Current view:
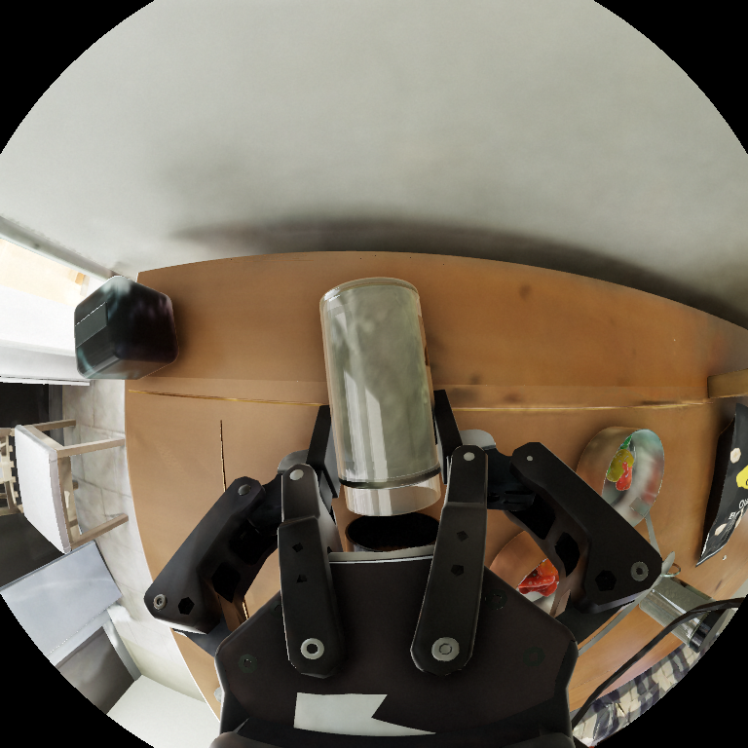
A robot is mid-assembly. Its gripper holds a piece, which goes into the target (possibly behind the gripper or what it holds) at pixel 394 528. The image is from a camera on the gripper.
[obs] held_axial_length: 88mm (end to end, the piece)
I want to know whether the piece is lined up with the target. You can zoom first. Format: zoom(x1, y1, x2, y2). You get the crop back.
zoom(160, 210, 560, 610)
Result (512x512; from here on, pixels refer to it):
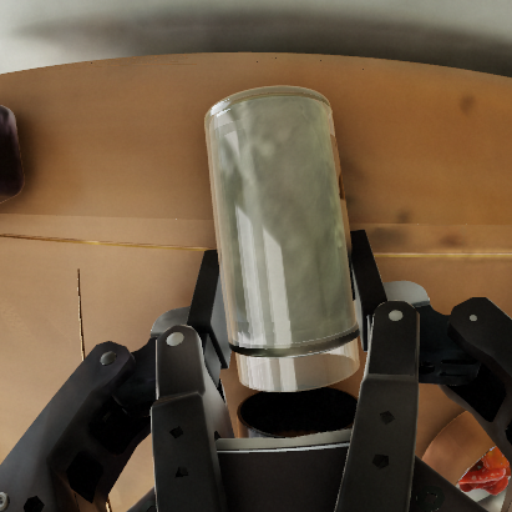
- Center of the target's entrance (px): (300, 407)
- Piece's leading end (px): (299, 370)
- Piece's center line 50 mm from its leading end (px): (280, 220)
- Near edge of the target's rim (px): (300, 437)
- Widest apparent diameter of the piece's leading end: 121 px
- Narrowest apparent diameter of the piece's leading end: 37 px
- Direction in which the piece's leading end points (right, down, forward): [0.12, 0.99, -0.11]
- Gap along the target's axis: 16.3 mm
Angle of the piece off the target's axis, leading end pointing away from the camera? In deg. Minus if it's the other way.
-2.9
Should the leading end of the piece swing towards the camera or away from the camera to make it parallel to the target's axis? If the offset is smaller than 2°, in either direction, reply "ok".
Away
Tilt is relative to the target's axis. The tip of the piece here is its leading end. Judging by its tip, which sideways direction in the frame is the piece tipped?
Right
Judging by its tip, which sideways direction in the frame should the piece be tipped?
Left
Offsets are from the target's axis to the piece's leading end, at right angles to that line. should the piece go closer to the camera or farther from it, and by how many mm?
farther from the camera, 3.9 mm
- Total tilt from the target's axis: 6.4°
